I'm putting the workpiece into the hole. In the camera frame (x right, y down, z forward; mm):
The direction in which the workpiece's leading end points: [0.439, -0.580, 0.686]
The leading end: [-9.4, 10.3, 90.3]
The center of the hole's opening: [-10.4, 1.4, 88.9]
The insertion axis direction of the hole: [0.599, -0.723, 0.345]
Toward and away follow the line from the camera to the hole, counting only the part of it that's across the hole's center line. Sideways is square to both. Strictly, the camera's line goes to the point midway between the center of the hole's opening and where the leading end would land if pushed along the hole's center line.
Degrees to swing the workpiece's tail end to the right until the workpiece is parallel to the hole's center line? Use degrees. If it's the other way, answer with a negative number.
-1
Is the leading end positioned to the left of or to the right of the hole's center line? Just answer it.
Right
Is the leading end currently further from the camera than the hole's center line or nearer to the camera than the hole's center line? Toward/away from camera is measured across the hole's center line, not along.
Further
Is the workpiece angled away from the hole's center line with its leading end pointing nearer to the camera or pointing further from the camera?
Further
